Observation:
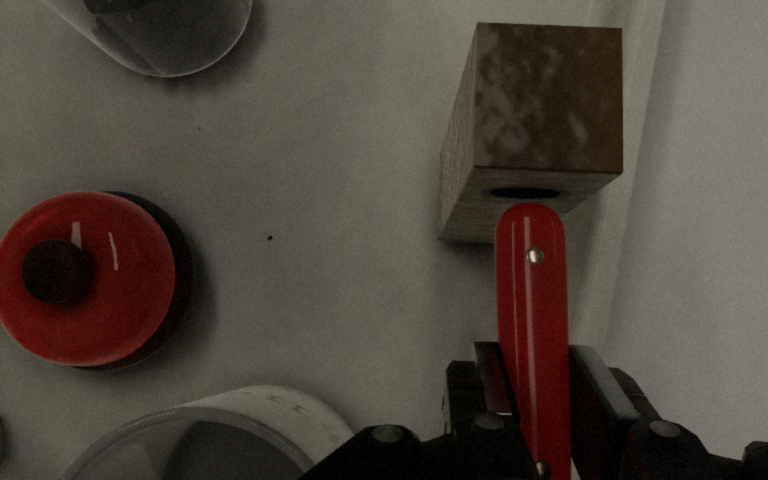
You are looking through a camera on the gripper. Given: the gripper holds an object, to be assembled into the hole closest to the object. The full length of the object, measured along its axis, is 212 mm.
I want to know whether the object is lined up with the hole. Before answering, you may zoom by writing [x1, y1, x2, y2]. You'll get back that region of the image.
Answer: [330, 30, 670, 370]
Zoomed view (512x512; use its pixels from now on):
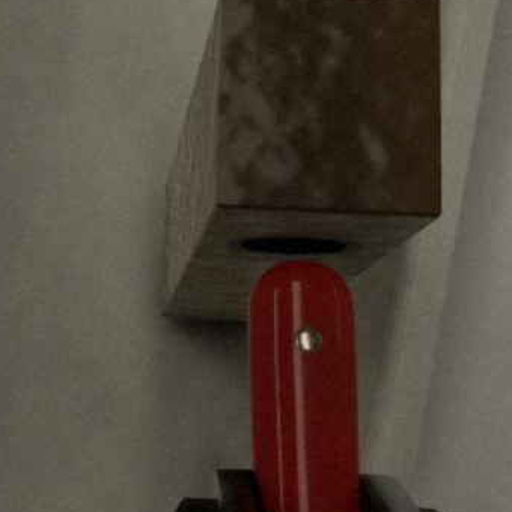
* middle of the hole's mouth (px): (292, 245)
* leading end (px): (299, 261)
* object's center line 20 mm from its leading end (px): (302, 375)
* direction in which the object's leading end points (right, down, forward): [0.04, -0.95, 0.31]
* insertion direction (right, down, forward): [0.05, -0.99, 0.15]
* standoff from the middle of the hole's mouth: 5 mm
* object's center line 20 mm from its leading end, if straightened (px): (297, 378)
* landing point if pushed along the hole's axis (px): (299, 235)

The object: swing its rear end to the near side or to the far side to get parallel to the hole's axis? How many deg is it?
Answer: 9° to the far side

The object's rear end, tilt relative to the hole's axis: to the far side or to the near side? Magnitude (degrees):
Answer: 9° to the near side

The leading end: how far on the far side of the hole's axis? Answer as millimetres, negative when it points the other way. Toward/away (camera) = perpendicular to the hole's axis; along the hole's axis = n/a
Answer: -8

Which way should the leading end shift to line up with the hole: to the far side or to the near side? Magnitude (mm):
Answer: 8 mm to the far side

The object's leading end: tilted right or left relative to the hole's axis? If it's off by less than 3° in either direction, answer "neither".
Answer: neither

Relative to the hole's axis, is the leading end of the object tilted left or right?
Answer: left

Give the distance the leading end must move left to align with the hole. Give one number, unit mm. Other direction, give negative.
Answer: +1

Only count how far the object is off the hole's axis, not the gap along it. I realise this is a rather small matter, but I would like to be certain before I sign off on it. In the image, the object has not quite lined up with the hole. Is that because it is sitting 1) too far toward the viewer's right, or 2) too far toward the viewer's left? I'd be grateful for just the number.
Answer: 1
